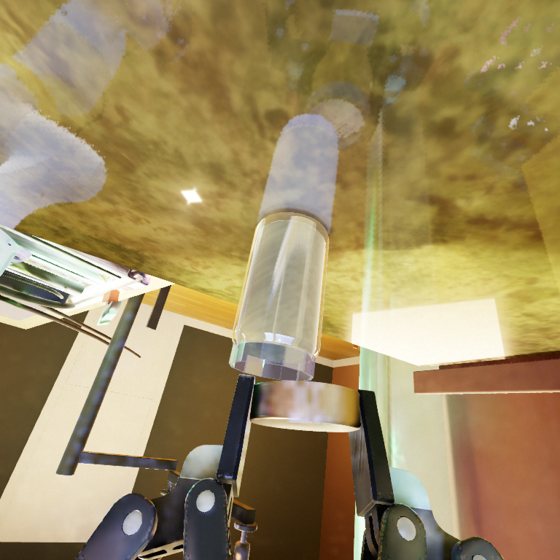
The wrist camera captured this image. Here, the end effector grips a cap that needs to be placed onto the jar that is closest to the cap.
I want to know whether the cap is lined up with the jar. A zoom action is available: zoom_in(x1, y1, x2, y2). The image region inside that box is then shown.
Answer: zoom_in(130, 250, 440, 560)
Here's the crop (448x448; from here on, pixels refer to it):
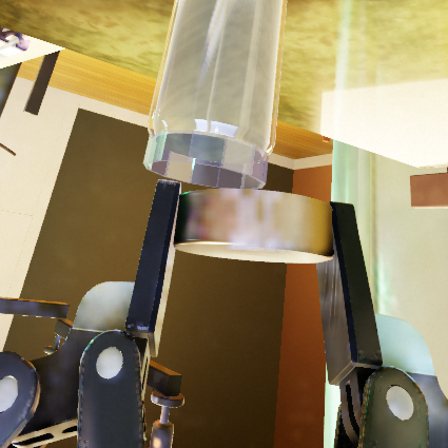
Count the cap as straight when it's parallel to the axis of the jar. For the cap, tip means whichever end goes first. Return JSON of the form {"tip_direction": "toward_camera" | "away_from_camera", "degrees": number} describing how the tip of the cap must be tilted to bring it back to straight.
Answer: {"tip_direction": "toward_camera", "degrees": 4}
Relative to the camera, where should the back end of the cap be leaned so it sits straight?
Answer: Away from the camera
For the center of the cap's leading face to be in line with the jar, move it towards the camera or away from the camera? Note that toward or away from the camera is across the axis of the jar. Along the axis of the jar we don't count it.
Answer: away
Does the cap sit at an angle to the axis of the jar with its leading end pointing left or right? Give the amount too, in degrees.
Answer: 4° left
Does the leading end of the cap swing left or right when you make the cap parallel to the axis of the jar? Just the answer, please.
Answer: right
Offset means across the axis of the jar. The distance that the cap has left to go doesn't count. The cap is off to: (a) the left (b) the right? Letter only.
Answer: b
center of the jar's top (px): (204, 176)
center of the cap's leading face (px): (252, 205)
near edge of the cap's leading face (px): (259, 189)
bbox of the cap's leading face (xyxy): [175, 188, 333, 219]
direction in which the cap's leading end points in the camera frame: [0.08, -0.86, 0.51]
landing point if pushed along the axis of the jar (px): (255, 180)
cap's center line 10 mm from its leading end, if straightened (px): (248, 243)
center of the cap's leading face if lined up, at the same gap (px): (200, 200)
